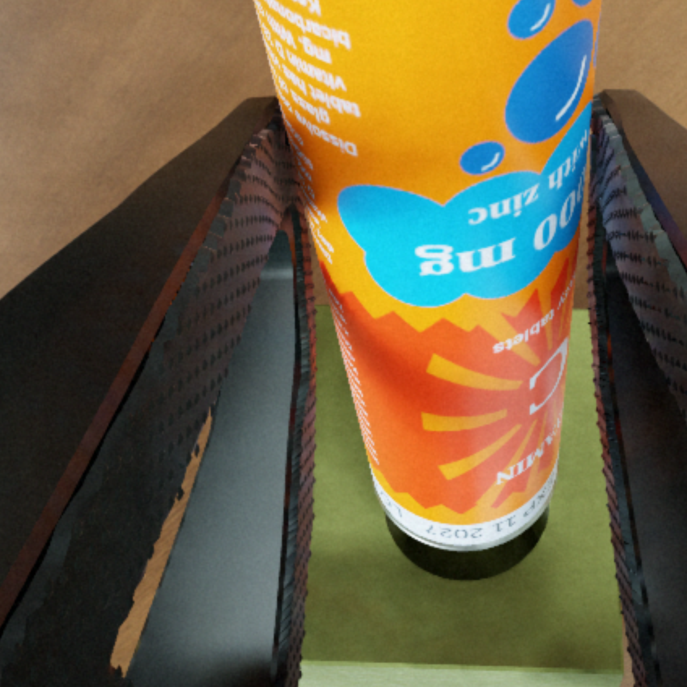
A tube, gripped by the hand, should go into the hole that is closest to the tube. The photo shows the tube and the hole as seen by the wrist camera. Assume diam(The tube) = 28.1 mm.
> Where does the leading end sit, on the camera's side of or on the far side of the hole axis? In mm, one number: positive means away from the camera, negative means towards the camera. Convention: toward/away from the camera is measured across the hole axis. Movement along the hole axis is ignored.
-6
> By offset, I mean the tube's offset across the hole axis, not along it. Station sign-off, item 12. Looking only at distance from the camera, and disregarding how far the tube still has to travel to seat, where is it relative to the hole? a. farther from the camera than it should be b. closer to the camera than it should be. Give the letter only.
b
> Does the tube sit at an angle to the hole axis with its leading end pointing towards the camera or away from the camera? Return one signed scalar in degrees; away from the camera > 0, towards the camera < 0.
-1
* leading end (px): (464, 462)
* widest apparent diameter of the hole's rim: 166 px
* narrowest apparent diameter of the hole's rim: 155 px
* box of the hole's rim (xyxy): [384, 424, 549, 580]
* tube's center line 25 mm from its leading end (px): (458, 376)
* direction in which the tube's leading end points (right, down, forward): [0.03, 0.57, 0.82]
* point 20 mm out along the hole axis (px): (462, 449)
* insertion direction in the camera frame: [0.02, 0.55, 0.83]
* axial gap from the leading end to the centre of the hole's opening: 28 mm
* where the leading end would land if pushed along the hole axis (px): (470, 529)
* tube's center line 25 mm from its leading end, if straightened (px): (458, 380)
